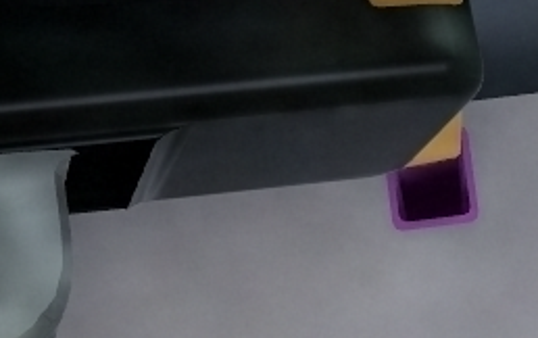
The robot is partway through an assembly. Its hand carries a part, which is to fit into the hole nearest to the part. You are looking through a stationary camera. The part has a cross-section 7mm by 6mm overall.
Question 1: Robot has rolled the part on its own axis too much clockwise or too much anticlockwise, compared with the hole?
anticlockwise
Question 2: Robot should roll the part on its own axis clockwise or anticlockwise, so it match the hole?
clockwise
